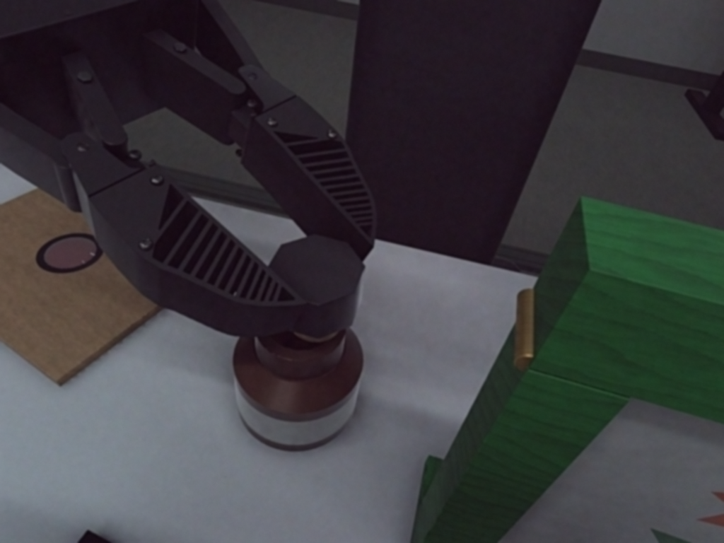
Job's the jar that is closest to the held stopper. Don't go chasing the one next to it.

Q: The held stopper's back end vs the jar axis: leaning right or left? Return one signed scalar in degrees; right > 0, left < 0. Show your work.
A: Bottom at (316, 321)
20 mm back along its center line: (316, 285)
If it were straight, that would be at (319, 283)
The difference has a component of 2.9 px left
At about 2.94 px/mm, that's 2.9 / 2.94 = 1.0 mm
Its back end leans asin(1.0 / 20) = 3° that way, so its bottom points right
So: -3

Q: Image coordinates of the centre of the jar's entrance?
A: (300, 323)

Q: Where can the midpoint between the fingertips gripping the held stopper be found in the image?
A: (331, 292)

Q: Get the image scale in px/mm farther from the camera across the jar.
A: 2.1

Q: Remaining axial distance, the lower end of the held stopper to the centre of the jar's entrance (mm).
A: 2.6 mm

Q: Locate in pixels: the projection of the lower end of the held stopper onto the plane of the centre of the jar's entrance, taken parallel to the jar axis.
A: (315, 325)

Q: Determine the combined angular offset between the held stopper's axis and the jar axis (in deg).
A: 4 degrees
